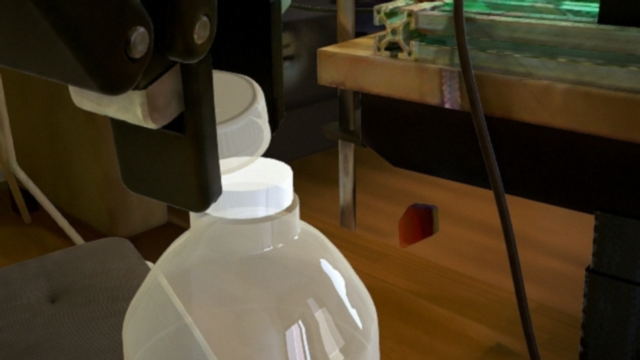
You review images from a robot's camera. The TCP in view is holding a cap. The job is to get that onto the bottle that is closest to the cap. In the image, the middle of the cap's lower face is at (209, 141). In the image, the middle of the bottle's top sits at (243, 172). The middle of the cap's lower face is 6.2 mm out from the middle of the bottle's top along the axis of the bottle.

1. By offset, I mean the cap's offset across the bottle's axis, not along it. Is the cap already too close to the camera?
No
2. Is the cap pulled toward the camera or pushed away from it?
pushed
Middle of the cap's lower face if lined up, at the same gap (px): (242, 146)
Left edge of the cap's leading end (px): (147, 148)
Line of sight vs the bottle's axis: 69 degrees
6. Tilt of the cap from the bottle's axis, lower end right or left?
Right
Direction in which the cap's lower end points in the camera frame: [0.05, 0.79, 0.61]
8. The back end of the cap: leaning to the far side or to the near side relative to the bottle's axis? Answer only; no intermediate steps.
Near side
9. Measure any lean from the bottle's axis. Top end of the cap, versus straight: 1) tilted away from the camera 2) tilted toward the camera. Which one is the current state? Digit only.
2
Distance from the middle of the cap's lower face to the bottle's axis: 8.6 mm
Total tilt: 17 degrees
